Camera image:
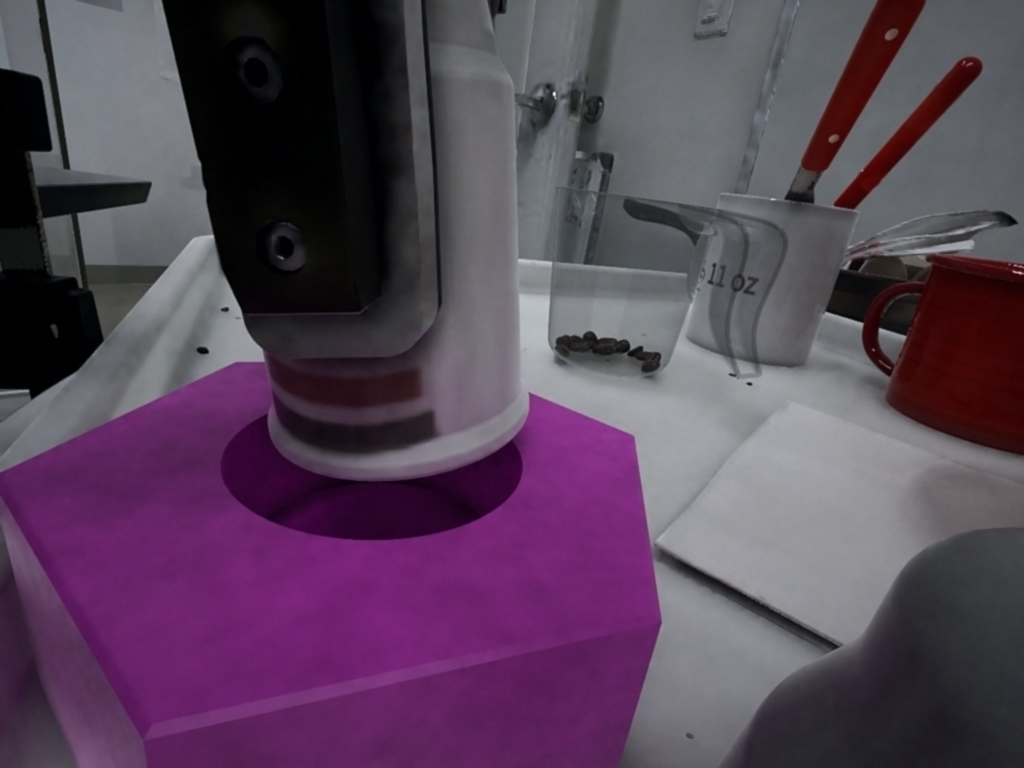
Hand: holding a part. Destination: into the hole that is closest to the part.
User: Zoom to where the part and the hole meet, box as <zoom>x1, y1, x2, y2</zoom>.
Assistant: <zoom>0, 138, 630, 768</zoom>
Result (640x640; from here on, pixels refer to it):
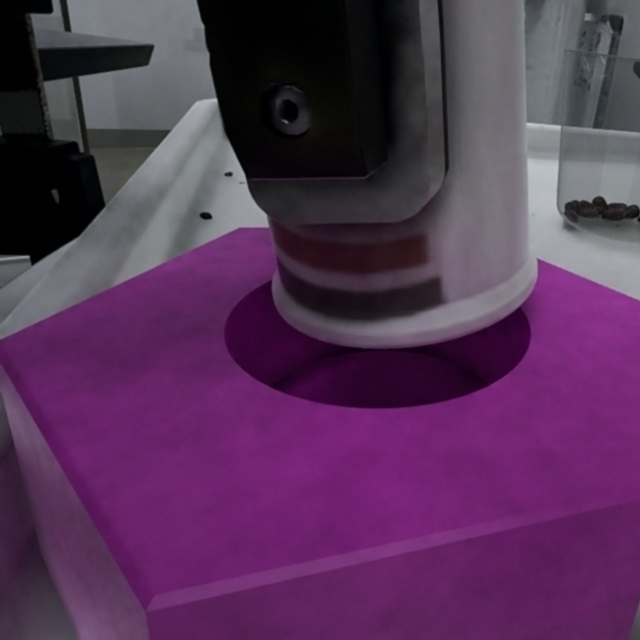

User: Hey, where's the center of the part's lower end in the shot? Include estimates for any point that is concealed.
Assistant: x=411, y=277

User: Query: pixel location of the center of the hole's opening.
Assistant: x=388, y=316

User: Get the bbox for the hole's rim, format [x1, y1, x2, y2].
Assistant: [224, 259, 530, 408]

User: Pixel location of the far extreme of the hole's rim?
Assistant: x=393, y=260

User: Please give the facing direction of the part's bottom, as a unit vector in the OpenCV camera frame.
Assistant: [0.01, 0.91, 0.42]

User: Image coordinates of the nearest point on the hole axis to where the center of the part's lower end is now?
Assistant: x=389, y=288

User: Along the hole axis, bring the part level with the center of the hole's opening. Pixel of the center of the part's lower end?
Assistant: x=409, y=304

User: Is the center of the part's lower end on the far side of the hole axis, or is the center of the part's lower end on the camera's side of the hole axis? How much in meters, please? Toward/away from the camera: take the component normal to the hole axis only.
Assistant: far side, 0.005 m

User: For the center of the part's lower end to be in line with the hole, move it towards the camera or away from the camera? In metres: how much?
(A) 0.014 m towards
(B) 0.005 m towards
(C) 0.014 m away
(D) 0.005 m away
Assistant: B

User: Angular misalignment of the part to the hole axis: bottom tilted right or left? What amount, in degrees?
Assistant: right, 8 deg

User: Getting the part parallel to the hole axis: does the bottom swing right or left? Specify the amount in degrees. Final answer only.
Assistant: left, 8 deg

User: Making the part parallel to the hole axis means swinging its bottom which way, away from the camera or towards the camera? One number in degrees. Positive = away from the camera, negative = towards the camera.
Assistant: -3
